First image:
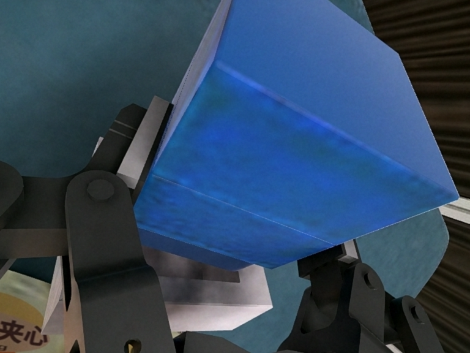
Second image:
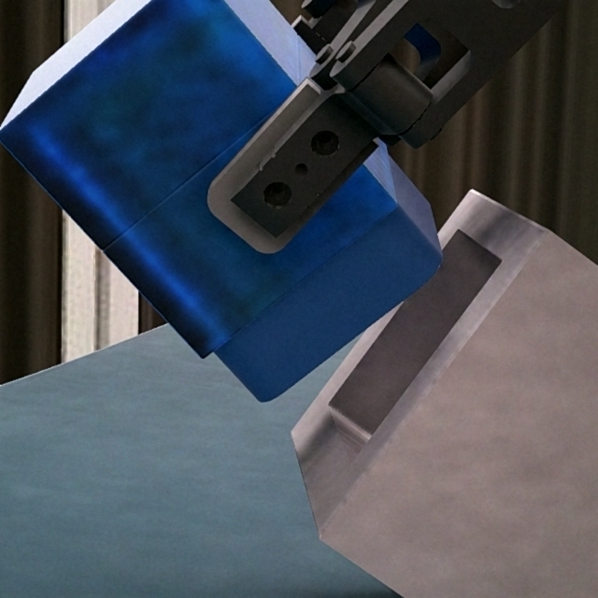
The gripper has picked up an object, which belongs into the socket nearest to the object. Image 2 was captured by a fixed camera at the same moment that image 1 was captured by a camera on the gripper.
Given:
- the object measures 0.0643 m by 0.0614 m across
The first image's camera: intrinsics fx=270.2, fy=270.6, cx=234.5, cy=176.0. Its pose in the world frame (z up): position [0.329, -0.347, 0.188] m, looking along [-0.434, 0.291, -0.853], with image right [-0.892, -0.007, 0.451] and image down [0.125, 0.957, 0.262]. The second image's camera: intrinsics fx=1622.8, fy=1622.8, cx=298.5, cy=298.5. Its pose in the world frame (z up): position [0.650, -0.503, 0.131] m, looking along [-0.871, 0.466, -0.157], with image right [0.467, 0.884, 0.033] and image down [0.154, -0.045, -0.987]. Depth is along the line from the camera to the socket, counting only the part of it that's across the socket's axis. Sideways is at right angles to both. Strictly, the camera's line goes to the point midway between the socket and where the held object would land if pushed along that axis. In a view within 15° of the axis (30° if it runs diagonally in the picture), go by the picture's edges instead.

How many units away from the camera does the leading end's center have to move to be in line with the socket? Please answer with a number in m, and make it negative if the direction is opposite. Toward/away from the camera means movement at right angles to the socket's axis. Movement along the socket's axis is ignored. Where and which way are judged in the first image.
-0.0011
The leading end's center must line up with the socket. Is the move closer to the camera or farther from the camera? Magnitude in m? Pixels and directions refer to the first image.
closer, 0.0011 m
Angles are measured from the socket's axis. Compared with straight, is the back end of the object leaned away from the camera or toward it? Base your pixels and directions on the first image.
Toward the camera
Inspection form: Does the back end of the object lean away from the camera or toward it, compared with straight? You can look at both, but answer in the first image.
The back end leans 14° toward the camera.
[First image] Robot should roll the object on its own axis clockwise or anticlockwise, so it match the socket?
anticlockwise
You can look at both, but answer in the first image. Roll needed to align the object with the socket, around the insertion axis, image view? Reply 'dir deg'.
ccw 11
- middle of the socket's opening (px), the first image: (182, 222)
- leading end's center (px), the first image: (199, 201)
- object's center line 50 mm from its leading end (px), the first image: (251, 149)
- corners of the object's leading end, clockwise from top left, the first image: (159, 135), (254, 177), (244, 275), (118, 238)
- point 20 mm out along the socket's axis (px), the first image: (200, 202)
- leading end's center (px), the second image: (348, 299)
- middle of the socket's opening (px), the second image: (408, 338)
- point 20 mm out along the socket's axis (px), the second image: (347, 294)
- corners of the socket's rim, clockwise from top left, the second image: (458, 228), (503, 259), (351, 463), (327, 404)
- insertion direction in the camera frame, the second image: [0.80, 0.57, 0.15]
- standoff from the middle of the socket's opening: 0.0189 m
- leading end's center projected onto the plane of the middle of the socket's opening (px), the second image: (405, 340)
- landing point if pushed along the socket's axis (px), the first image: (183, 221)
